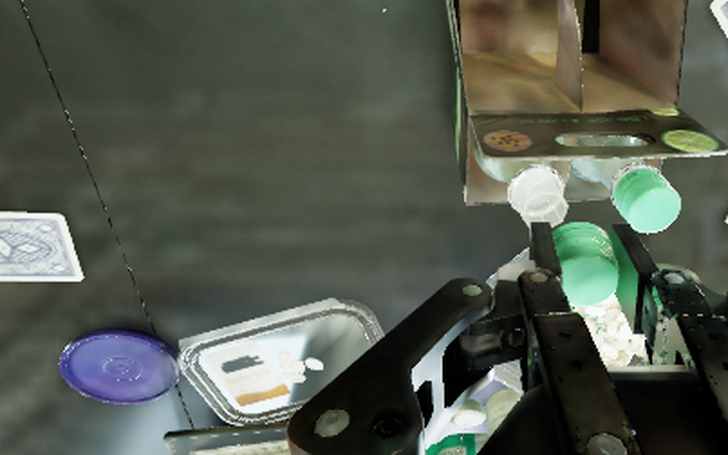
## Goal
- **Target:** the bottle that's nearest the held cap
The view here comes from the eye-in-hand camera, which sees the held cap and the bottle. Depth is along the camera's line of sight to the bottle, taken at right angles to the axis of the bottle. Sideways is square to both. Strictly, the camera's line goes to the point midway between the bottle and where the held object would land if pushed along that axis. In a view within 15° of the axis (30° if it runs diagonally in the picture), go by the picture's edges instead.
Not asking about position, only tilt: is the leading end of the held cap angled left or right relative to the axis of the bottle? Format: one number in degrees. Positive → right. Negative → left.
9
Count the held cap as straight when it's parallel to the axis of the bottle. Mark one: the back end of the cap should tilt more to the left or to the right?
right
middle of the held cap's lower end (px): [577, 248]
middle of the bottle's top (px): [544, 211]
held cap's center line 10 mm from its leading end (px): [581, 266]
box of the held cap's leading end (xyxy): [544, 221, 610, 272]
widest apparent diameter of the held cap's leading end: 66 px
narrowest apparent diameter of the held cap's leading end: 51 px
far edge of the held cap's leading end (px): [587, 271]
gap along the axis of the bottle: 0.0284 m
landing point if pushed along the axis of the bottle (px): [557, 206]
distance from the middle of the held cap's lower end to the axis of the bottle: 0.0058 m
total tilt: 10°
